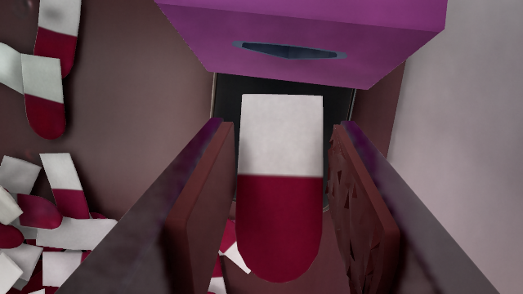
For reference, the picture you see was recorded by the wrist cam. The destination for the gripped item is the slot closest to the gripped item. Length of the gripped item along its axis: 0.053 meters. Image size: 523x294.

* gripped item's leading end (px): (282, 96)
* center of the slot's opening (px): (288, 52)
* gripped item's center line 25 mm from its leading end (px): (279, 179)
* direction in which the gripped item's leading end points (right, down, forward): [0.04, -0.99, 0.13]
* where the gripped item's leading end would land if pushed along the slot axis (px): (287, 52)
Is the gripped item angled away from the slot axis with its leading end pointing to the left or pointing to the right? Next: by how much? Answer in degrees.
6 degrees left
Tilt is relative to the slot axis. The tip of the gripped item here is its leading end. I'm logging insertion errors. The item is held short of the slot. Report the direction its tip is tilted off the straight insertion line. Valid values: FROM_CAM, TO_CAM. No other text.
FROM_CAM
